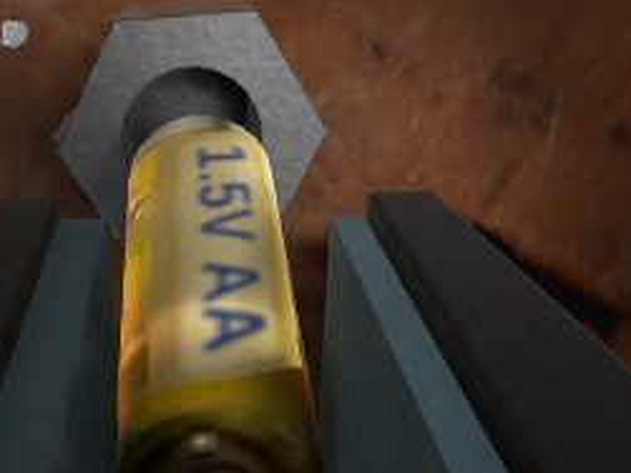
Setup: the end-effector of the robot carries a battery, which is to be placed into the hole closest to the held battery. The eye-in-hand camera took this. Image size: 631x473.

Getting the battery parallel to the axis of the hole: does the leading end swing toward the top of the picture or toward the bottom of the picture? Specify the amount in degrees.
Down, 16°
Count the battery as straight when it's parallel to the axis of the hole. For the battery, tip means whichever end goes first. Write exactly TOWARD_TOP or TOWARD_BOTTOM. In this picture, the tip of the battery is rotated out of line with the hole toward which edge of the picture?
TOWARD_TOP
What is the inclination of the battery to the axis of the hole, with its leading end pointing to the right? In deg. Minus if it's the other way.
0
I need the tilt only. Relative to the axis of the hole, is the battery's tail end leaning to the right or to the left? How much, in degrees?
0°
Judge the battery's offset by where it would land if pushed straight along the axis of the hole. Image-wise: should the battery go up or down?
Down
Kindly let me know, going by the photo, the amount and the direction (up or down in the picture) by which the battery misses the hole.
Up, 1.7 mm
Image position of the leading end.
[199, 179]
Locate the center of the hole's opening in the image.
[191, 141]
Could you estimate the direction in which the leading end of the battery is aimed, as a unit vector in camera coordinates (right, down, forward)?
[0.02, -0.64, 0.77]
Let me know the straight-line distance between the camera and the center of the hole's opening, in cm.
13.7 cm
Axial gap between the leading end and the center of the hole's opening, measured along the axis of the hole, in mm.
Can't tell exactly from nearly end-on: about 29 to 44 mm. A side view would help.
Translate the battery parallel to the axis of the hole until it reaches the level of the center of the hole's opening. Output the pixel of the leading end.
[192, 128]
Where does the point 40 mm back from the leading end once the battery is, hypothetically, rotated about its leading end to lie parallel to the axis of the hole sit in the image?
[218, 305]
